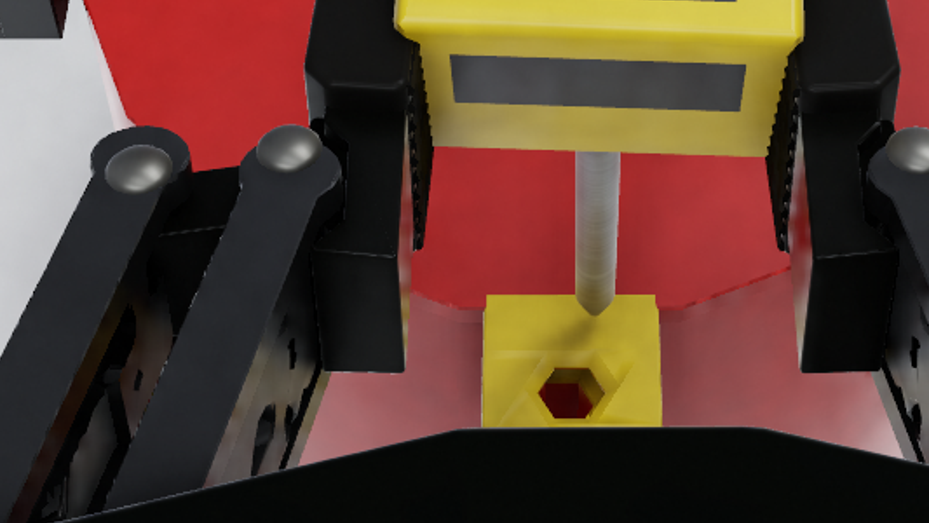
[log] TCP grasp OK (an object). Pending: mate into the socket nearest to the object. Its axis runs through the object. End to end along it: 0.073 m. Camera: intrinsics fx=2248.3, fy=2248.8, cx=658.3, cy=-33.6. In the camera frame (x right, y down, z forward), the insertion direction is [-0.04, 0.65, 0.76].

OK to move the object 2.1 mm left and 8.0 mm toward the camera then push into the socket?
No. Tilt the object's top 11° away from the camera, pivoting on its bottom. Then make that move, and guide it straight in.
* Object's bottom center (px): (594, 310)
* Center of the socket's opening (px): (571, 386)
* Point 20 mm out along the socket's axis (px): (573, 278)
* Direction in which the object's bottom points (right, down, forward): [-0.03, 0.50, 0.87]
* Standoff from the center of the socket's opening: 1.5 mm
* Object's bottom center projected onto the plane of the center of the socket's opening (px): (594, 318)
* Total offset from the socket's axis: 8.2 mm
